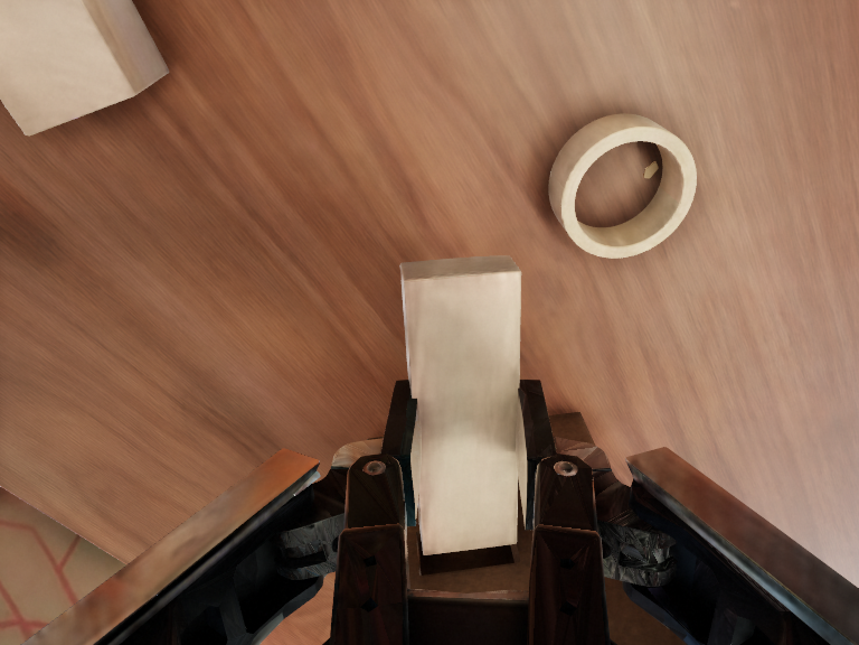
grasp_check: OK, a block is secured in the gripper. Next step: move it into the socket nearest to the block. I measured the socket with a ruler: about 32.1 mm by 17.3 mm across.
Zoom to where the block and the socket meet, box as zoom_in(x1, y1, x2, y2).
zoom_in(220, 160, 700, 640)
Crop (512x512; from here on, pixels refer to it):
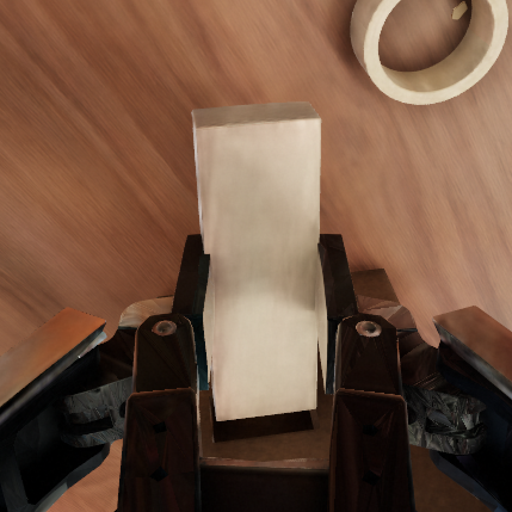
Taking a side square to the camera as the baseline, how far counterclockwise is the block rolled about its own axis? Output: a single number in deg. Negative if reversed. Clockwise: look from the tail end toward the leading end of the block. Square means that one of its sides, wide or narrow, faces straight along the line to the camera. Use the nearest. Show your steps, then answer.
Across its leading end, its midline runs from x=214, y=404 to x=311, y=391
Square to the camera, that would run from x=213, y=398 to x=312, y=396
So it's rolled about 8° counterclockwise
Final answer: +8
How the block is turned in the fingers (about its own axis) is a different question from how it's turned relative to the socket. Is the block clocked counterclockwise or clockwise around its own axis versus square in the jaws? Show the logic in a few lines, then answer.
Across its leading end, its midline runs from x=214, y=404 to x=311, y=391
Square in the fingers, that would run from x=213, y=397 to x=312, y=397
So it's rolled about 10° counterclockwise
Final answer: counterclockwise
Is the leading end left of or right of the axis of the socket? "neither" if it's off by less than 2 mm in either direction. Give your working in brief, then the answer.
Leading end at x=262, y=397, socket at x=262, y=410
Gap along the axis ≈ 6.2 mm
Pushed straight in, it lands at x=263, y=410
Its miss has a component of 1.1 px right
Scale that way ≈ 3.29 px/mm
Offset = 1.1 / 3.29 = 0.3 mm
Final answer: neither
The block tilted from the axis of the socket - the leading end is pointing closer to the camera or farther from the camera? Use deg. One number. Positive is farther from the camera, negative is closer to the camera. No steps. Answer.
-9
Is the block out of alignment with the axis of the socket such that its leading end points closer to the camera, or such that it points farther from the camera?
closer
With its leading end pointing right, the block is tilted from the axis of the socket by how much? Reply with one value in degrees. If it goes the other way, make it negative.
-1
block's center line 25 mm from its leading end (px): x=260, y=330
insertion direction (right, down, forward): [0.08, 0.83, 0.55]
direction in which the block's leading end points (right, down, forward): [0.06, 0.91, 0.42]
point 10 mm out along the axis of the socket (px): x=261, y=389
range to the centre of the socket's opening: 20.7 cm
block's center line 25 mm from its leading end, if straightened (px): x=258, y=340
